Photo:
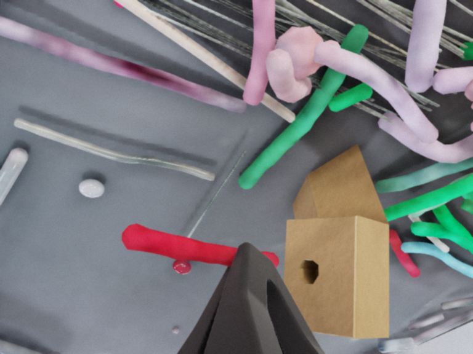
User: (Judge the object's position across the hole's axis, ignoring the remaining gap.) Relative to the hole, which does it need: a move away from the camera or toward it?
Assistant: toward
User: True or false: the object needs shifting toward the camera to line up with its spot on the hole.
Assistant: True
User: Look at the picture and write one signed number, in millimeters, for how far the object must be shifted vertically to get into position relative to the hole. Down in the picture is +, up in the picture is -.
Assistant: +1.9 mm
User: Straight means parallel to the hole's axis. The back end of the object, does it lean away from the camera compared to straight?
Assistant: No
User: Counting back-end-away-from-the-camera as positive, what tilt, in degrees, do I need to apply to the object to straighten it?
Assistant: 10 degrees
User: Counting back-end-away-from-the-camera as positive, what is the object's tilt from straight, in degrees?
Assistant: -10 degrees
